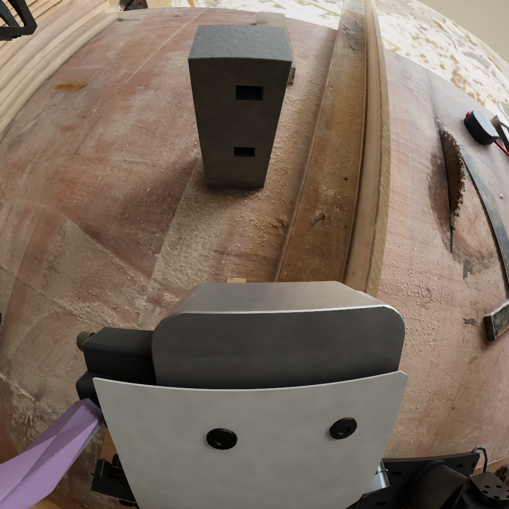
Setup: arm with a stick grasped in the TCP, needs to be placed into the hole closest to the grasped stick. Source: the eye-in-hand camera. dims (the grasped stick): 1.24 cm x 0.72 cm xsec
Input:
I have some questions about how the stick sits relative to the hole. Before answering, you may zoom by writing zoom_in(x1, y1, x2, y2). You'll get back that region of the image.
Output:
zoom_in(140, 70, 370, 300)
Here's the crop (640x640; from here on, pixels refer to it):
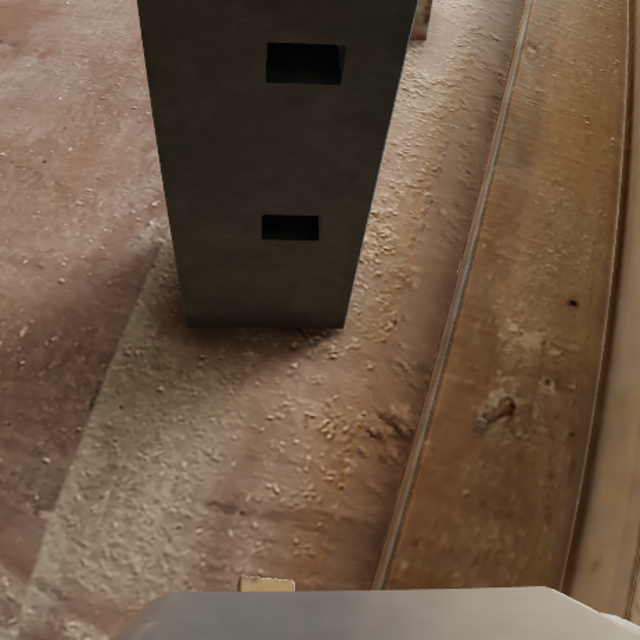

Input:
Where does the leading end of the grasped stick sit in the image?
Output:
(265, 579)

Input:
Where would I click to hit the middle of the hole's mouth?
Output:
(291, 227)

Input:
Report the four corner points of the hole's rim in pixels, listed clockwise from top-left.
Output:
(261, 214), (322, 215), (319, 240), (261, 239)

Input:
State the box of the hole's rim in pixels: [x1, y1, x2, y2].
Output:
[261, 214, 322, 240]

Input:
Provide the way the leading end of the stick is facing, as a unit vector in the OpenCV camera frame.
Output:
[-0.02, -0.96, 0.28]

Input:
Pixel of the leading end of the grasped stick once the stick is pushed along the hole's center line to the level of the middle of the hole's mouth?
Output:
(267, 204)

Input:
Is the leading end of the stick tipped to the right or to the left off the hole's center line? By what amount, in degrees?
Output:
0 degrees

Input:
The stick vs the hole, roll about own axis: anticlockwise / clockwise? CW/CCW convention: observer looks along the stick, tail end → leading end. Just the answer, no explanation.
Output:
clockwise

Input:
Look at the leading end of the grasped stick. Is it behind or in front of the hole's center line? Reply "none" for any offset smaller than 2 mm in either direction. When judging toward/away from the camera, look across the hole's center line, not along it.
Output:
in front

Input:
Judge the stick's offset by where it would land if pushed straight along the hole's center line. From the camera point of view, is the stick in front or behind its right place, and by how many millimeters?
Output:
In front, 11.3 mm

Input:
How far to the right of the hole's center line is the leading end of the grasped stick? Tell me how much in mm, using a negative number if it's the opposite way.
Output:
-6.8

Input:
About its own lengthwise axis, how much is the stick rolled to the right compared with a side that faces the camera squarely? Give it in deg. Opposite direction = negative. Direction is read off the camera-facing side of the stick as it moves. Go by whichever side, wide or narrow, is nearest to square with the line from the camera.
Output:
6

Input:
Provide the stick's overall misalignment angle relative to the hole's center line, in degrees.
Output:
1 degree
